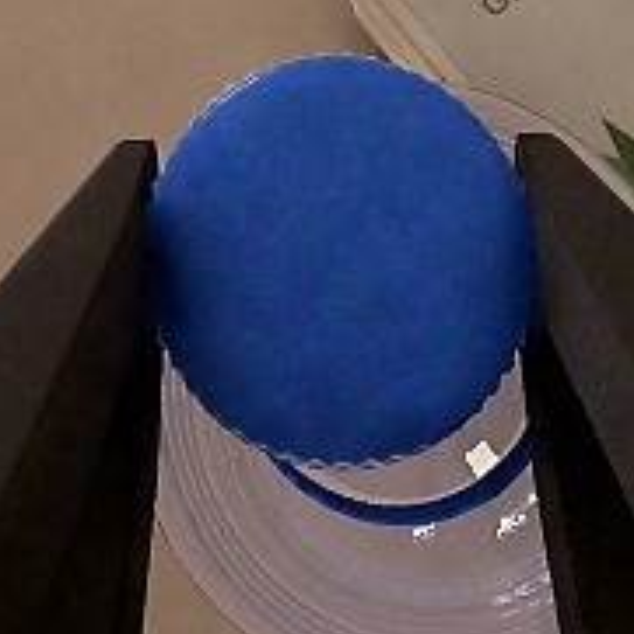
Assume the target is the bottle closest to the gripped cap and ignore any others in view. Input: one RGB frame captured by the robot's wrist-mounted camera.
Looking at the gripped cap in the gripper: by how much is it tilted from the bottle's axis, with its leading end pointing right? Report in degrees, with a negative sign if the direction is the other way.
-5

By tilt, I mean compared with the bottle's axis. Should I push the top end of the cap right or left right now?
Left
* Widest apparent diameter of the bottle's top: 334 px
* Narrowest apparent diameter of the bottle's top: 307 px

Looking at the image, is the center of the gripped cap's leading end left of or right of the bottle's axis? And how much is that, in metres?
0.004 m left

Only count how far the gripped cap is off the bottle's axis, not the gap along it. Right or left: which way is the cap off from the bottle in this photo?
It's off to the left.
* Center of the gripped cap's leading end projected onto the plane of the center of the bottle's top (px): (343, 275)
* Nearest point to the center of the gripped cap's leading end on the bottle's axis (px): (384, 325)
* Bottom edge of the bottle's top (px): (395, 506)

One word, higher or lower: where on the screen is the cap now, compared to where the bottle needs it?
higher
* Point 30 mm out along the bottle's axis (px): (365, 296)
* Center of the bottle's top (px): (388, 332)

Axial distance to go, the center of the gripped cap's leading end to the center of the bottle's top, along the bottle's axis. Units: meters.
Can't tell exactly when looking along the axis: roughly 0.000 to 0.009 m. A side view would help.
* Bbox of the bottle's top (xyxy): [237, 176, 546, 502]
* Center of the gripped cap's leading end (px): (337, 265)
